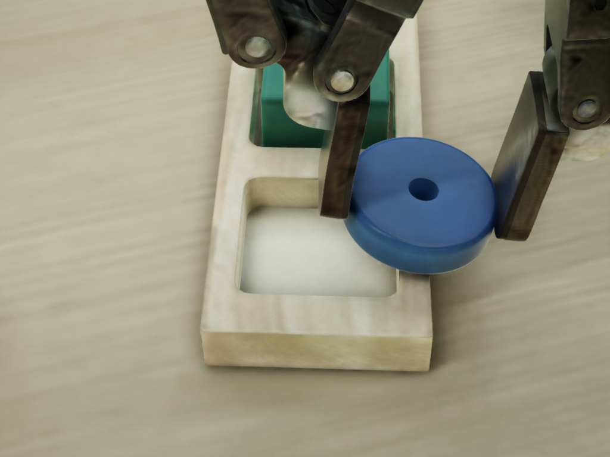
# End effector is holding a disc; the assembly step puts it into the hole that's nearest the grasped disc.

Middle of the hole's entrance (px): (318, 234)
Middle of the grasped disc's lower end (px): (415, 217)
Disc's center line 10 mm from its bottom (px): (423, 190)
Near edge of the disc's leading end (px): (414, 276)
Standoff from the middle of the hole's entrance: 4 mm
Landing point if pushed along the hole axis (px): (414, 227)
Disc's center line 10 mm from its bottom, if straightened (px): (418, 189)
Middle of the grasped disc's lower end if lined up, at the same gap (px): (318, 223)
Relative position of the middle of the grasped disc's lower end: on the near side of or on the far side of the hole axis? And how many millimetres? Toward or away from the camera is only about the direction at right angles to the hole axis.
4 mm to the far side
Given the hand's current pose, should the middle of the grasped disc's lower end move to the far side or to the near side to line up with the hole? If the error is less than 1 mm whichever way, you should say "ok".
Near side
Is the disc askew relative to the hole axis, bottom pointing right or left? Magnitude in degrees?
8° left
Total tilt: 8°
